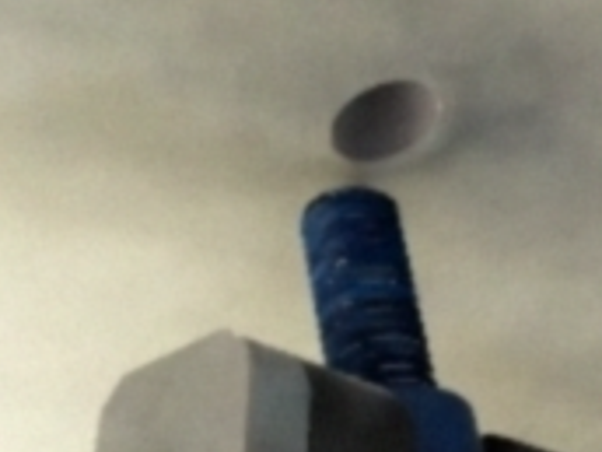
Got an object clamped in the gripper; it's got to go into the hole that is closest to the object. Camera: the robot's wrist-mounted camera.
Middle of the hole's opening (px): (385, 123)
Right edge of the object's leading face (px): (396, 199)
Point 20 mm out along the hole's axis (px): (469, 318)
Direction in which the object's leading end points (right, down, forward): [-0.15, -0.85, 0.50]
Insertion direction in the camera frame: [-0.29, -0.82, 0.49]
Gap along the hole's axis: 5.2 mm
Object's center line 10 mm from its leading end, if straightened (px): (387, 311)

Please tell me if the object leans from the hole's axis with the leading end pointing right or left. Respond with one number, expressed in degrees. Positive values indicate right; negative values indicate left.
8

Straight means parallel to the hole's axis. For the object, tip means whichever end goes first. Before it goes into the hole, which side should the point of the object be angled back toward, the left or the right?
It should be angled back toward the left.

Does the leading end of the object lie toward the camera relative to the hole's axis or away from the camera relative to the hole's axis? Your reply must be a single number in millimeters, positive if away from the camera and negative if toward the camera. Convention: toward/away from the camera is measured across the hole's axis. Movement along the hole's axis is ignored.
2.2

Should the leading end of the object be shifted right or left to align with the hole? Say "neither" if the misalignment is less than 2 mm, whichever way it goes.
Right
